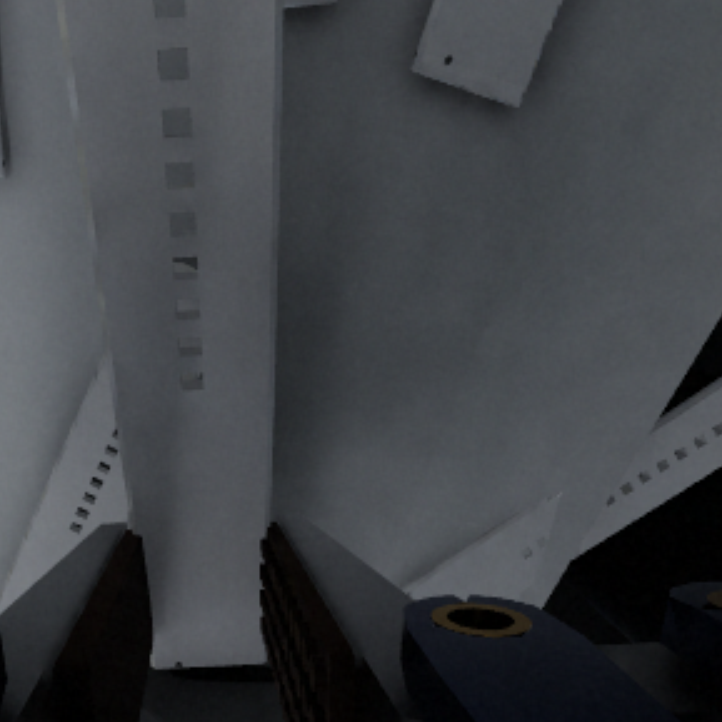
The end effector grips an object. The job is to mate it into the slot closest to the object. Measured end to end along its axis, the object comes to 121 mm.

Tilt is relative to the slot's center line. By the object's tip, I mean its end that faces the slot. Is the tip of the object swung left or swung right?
It's swung right.
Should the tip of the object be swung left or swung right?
It should be swung left.
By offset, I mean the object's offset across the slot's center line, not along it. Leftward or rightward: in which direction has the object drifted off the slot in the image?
Leftward
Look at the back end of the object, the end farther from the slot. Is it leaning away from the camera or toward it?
Toward it
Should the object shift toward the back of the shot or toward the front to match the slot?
Toward the back
